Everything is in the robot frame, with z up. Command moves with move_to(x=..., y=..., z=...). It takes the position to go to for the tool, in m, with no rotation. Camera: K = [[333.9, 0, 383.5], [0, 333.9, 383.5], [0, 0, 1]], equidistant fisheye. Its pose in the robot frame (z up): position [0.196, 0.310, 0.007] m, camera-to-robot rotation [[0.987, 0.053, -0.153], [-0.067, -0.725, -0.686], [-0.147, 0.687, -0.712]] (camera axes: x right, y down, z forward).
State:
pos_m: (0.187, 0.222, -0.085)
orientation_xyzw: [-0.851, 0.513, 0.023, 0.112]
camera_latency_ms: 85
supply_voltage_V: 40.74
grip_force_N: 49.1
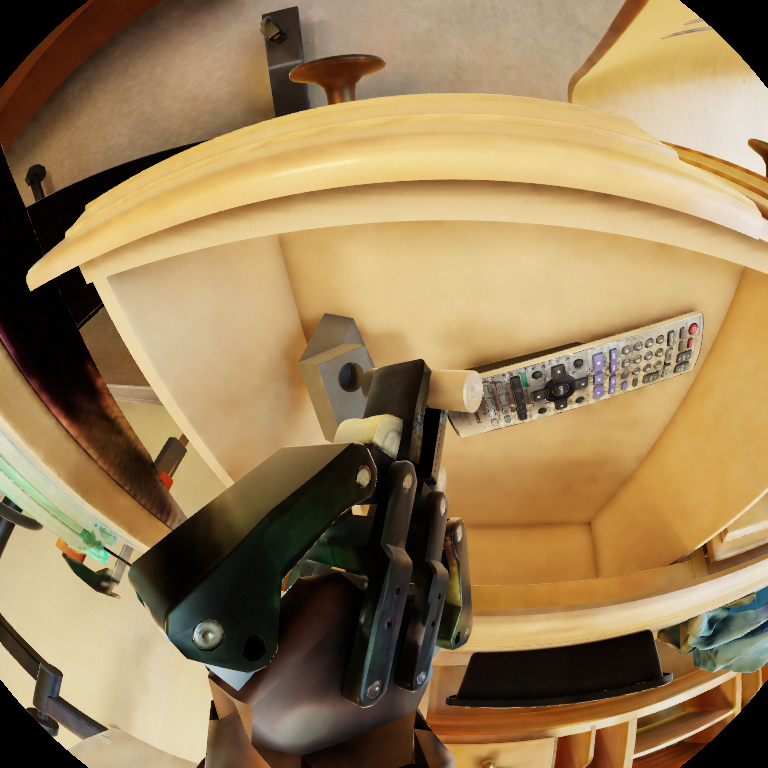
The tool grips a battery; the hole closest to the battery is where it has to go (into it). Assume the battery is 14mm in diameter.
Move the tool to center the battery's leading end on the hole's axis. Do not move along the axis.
move_to(x=0.191, y=0.220, z=-0.089)
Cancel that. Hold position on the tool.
move_to(x=0.187, y=0.222, z=-0.085)
